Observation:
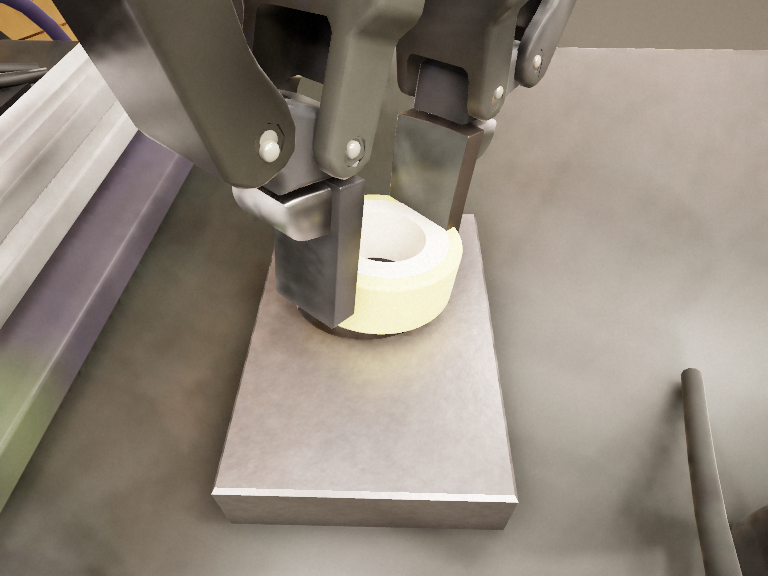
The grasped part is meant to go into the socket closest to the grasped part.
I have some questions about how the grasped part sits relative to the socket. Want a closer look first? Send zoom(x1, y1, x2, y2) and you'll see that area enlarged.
zoom(250, 220, 520, 490)
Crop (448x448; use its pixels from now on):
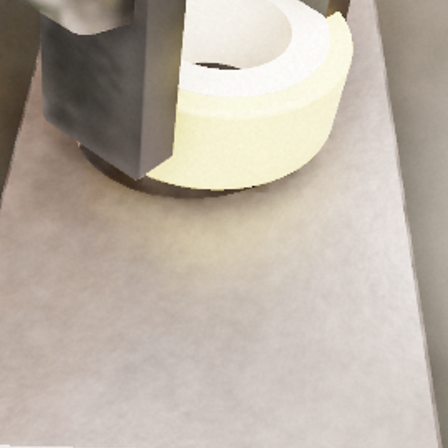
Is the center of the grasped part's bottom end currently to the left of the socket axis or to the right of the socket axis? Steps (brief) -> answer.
Bottom at [210, 102], socket at [200, 101]
Gap along the axis ≈ 3.3 mm
Pushed straight in, it lands at [210, 115]
Its miss has a component of 9.9 px to the right
Scale that way ≈ 5.71 px/mm
Offset = 9.9 / 5.71 = 1.7 mm
=> Right
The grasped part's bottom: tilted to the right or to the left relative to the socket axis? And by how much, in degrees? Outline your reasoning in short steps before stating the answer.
Bottom at [210, 102]
10 mm back along its center line: [217, 58]
If it were straight, that would be at [209, 60]
The difference has a component of 8.5 px to the right
At about 6.15 px/mm, that's 8.5 / 6.15 = 1.4 mm
Its top leans asin(1.4 / 10) = 8° that way, so its bottom points to the left
=> 8° left
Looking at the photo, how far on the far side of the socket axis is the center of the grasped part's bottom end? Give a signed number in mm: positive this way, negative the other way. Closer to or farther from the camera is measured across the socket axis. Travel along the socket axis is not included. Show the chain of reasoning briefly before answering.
Bottom at [210, 102], socket at [200, 101]
Gap along the axis ≈ 3.3 mm
Pushed straight in, it lands at [210, 115]
Its miss has a component of 14.0 px nearer to the camera
Scale that way ≈ 4.19 px/mm
Offset = 14.0 / 4.19 = 3.3 mm
=> -3.3
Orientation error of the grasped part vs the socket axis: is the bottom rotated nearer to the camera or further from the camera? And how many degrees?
3° nearer
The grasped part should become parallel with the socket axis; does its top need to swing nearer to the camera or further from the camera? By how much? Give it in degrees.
3° nearer
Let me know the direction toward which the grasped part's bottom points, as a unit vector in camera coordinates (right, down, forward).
[-0.13, 0.71, 0.69]
